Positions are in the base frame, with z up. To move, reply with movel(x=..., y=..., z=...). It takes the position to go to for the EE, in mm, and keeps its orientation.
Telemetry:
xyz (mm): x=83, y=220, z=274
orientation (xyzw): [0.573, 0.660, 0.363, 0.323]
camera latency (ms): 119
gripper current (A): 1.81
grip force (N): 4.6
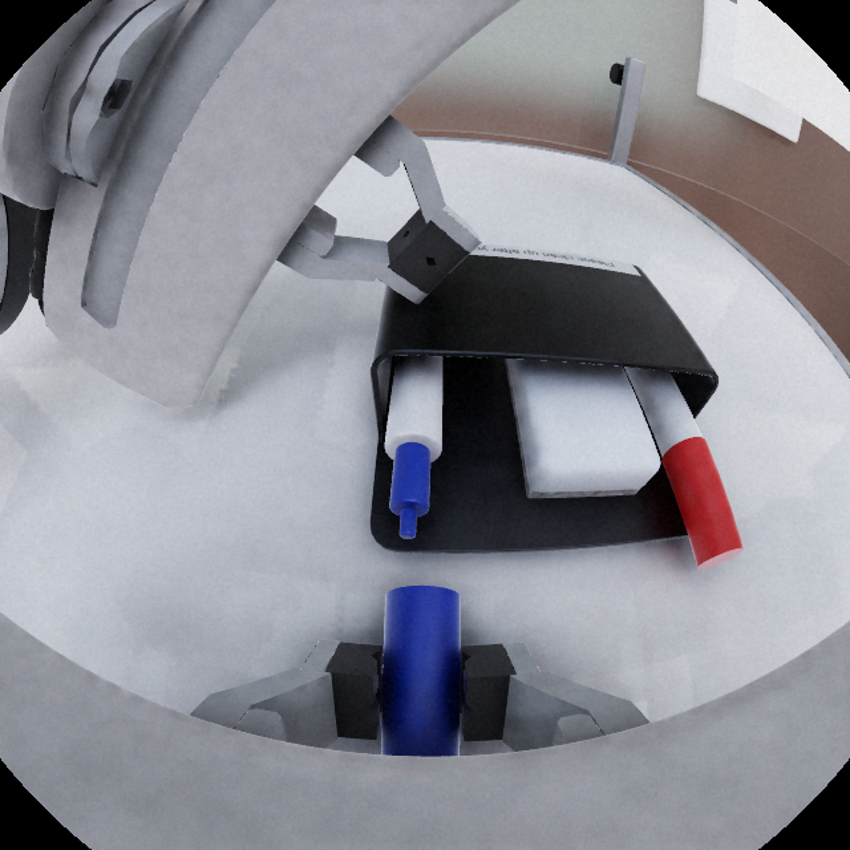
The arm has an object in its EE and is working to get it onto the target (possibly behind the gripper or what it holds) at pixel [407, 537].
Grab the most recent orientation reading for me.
[0.573, 0.660, 0.363, 0.323]
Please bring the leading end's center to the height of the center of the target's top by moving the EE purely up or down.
movel(x=83, y=220, z=258)
